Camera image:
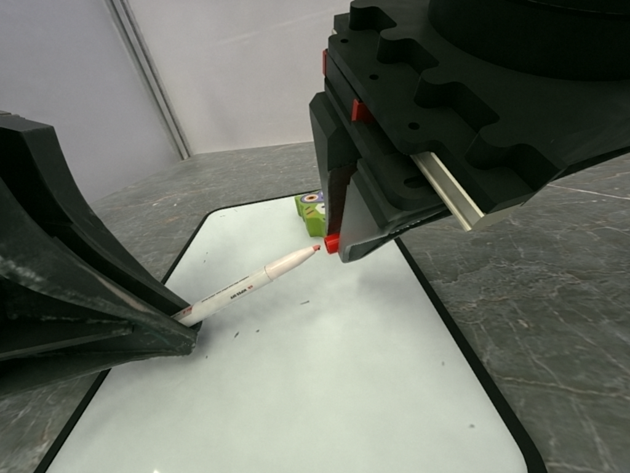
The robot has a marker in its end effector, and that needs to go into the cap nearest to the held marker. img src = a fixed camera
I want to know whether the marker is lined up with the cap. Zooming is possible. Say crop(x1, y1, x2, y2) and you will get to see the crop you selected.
crop(240, 200, 340, 300)
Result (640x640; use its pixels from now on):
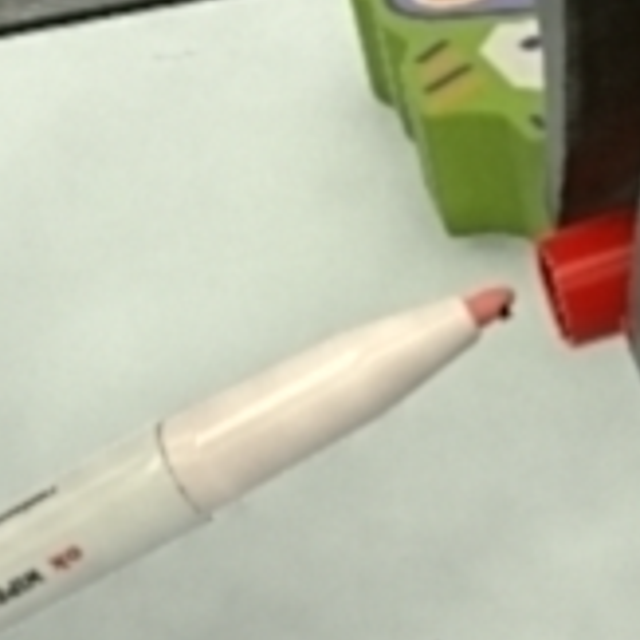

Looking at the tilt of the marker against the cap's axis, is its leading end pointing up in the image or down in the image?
Up

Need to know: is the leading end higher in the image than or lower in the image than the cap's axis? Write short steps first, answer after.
Leading end at [514, 293], cap at [552, 295]
Gap along the axis ≈ 3.8 mm
Pushed straight in, it lands at [556, 280]
Its miss has a component of 12.8 px up in the image
Scale that way ≈ 11.32 px/mm
Offset = 12.8 / 11.32 = 1.1 mm
Answer: Higher
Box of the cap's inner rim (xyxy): [537, 248, 568, 341]
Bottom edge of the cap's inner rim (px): [567, 342]
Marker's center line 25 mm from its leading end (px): [264, 429]
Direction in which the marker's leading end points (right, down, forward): [0.88, -0.48, -0.03]
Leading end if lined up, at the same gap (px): [512, 307]
